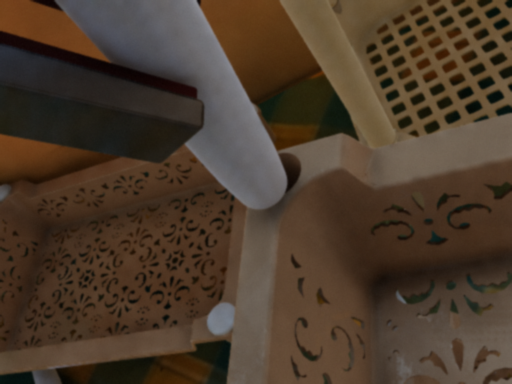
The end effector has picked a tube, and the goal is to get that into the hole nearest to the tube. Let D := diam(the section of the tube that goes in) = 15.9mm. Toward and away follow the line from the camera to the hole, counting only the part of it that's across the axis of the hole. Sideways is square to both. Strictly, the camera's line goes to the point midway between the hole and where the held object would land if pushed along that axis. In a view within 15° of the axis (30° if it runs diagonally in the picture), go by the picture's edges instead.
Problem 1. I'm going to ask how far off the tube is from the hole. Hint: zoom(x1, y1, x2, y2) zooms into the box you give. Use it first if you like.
zoom(60, 0, 350, 290)
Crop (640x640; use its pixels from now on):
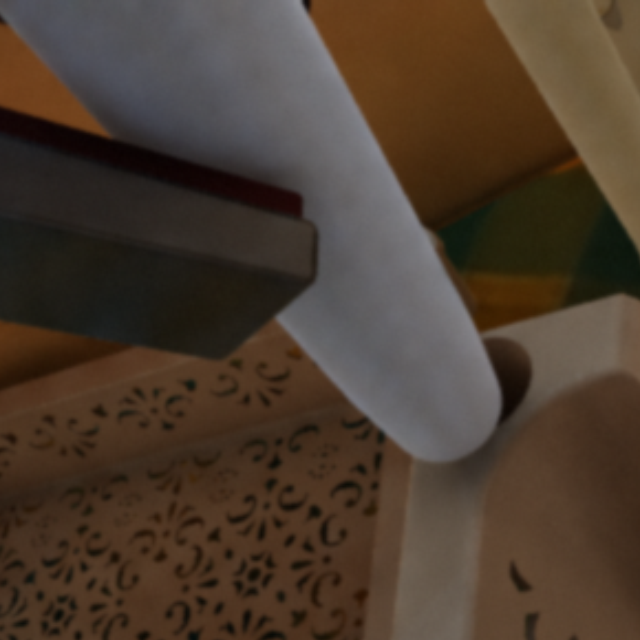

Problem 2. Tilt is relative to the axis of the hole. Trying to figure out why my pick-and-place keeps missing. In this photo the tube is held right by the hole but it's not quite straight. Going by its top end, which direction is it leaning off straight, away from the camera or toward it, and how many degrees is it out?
Toward the camera, 21°

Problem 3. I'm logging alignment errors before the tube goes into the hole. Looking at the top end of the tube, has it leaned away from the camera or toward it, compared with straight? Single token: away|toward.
toward

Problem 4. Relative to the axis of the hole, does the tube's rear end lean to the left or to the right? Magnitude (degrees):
Right, 3°

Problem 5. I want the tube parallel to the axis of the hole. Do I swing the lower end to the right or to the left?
Right

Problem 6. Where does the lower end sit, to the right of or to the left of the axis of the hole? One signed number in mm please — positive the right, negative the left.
-5

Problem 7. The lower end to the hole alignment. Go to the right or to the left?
Right

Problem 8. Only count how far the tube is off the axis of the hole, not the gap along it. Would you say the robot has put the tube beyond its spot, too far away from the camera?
No

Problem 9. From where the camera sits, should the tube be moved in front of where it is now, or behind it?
behind

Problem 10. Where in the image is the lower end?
[444, 406]

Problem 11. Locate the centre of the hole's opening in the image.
[478, 387]

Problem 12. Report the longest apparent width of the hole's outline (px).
121 px

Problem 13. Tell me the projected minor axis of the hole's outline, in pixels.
84 px

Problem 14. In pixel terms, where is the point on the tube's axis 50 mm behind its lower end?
[310, 218]

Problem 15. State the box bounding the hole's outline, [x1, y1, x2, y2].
[425, 337, 533, 438]

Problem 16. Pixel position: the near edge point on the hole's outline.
[507, 420]

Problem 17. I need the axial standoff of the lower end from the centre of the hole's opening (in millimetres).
7 mm

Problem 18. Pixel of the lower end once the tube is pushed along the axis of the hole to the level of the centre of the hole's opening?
[471, 437]
